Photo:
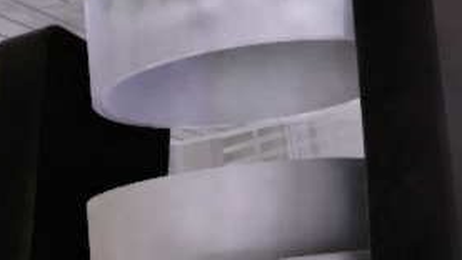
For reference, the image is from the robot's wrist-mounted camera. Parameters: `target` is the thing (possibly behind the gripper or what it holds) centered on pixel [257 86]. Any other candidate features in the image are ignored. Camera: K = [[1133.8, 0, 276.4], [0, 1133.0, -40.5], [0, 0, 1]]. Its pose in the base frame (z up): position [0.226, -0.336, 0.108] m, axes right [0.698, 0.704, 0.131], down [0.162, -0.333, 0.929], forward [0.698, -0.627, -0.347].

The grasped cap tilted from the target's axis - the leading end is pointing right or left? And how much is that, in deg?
0°
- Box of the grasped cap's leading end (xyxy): [87, 157, 391, 213]
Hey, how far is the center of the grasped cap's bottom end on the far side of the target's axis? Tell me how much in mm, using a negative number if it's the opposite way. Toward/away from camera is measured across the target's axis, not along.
2.3
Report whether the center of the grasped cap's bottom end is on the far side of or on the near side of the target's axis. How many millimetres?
2.3 mm to the far side
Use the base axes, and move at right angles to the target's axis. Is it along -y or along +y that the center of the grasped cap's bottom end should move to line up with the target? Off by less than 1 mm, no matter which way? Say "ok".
+y
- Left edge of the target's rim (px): [103, 106]
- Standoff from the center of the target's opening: 8.5 mm
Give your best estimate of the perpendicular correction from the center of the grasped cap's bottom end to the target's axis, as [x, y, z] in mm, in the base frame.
[0.2, 3.5, 0.0]
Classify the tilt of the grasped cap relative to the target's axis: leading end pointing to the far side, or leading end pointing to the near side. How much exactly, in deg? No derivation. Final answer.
2° to the near side
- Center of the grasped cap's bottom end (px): [240, 188]
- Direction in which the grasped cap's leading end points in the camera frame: [-0.13, -0.94, 0.32]
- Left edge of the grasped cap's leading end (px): [88, 207]
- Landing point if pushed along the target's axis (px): [229, 96]
